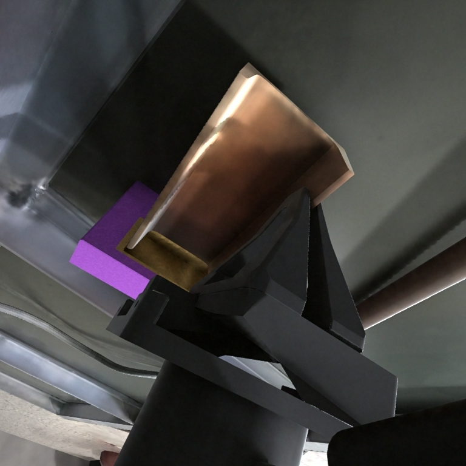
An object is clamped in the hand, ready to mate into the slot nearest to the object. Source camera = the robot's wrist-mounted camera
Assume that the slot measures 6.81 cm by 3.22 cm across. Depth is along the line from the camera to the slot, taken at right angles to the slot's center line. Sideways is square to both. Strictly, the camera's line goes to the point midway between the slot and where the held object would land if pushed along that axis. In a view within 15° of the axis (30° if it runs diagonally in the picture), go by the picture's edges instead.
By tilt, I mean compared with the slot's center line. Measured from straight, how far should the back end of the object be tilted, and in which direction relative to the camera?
2°, toward the camera

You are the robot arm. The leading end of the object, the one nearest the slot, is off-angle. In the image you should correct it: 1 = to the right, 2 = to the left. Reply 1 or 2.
2
